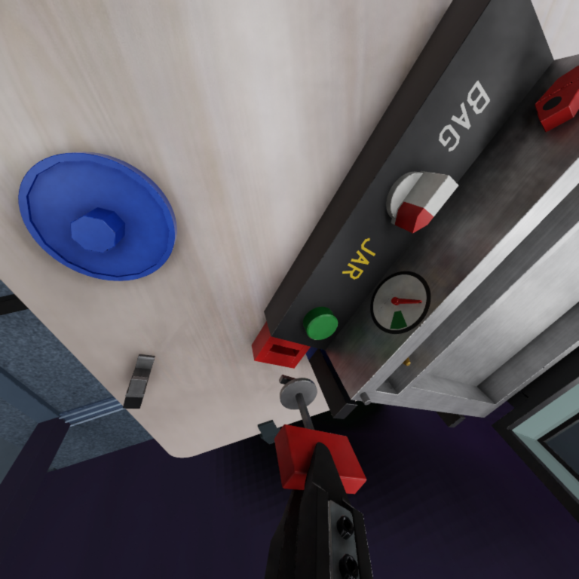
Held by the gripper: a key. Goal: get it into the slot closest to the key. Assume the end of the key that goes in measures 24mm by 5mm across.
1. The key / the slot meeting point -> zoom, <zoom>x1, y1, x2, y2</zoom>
<zoom>210, 290, 420, 500</zoom>
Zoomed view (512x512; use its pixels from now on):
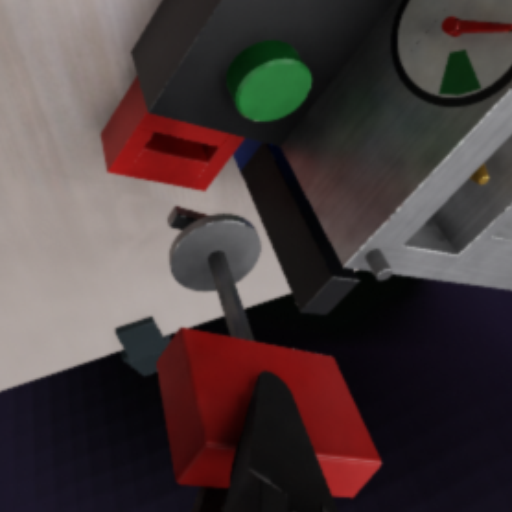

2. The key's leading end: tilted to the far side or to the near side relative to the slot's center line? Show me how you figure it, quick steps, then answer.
If it were straight, the key would be seen about 56° from end-on
It's seen about 46° from end-on
Its tail end leans 56 - 46 = 10° to the near side, so its leading end points to the far side
=> Far side

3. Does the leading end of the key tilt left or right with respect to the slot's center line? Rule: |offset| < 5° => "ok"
ok

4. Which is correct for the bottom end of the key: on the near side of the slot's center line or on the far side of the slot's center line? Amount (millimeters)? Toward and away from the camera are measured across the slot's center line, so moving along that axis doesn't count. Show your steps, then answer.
Leading end at [204, 218], slot at [182, 148]
Gap along the axis ≈ 33.6 mm
Pushed straight in, it lands at [177, 137]
Its miss has a component of 11.9 px to the near side
Scale that way ≈ 1.94 px/mm
Offset = 11.9 / 1.94 = 6.1 mm
=> 6.1 mm to the near side

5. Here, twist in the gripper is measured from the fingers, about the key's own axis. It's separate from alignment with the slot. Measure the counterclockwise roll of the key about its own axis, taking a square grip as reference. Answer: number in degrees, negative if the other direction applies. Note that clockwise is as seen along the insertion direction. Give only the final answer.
+1

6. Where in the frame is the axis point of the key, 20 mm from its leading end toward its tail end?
[221, 272]

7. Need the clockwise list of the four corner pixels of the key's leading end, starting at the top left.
[173, 202], [239, 221], [232, 232], [166, 214]

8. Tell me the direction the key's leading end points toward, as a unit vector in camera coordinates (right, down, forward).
[-0.22, -0.38, 0.90]
